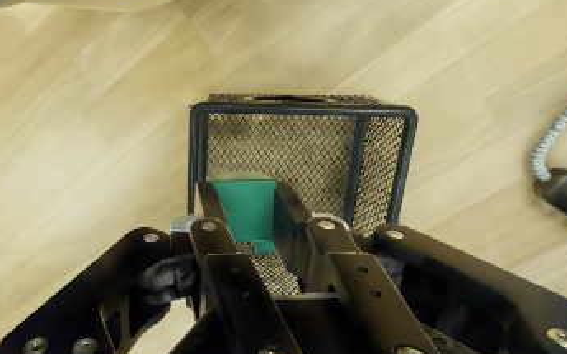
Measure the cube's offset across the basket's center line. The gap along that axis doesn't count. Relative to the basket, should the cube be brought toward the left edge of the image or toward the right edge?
It should be brought toward the right edge.
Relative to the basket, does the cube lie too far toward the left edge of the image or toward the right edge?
It lies too far toward the left edge.
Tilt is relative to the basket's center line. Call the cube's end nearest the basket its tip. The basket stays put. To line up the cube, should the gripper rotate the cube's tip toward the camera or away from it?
Rotate the tip 6° toward the camera.
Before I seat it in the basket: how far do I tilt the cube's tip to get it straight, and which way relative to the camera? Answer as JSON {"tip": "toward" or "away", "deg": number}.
{"tip": "toward", "deg": 6}
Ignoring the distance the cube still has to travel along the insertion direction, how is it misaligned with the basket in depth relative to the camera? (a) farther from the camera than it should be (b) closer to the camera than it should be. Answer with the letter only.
b
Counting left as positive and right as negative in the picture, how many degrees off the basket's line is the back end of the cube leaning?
-11°
